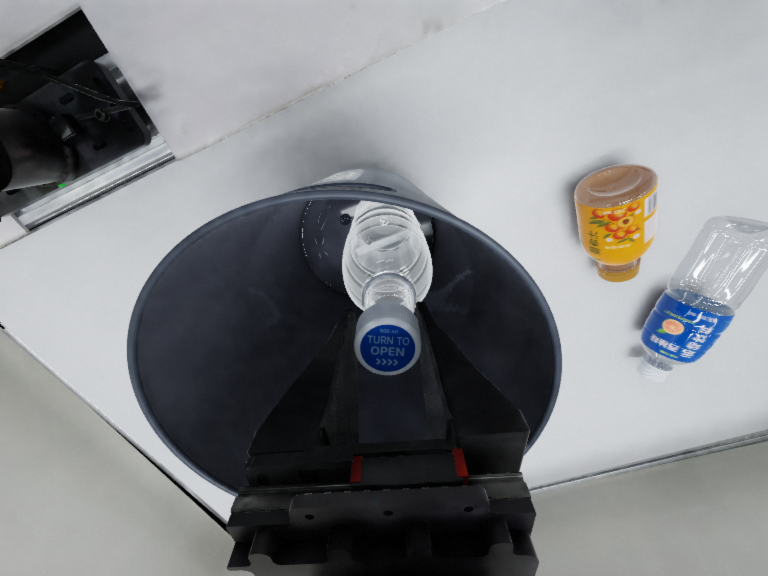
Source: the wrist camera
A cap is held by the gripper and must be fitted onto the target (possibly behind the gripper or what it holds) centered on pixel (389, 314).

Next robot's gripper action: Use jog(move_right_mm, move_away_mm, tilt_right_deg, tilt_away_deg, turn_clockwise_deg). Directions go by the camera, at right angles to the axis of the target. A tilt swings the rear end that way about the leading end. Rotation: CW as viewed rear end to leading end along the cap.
jog(1.4, -1.5, 1, 5, 0)
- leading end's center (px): (387,330)
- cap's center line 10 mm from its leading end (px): (387,341)
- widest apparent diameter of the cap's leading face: 63 px
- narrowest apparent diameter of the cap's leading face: 55 px
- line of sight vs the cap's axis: 29.4°
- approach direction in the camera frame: [-0.01, -0.45, 0.89]
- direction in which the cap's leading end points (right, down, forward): [0.02, -0.37, 0.93]
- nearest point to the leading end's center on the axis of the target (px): (390,327)
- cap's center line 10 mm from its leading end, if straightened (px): (388,342)
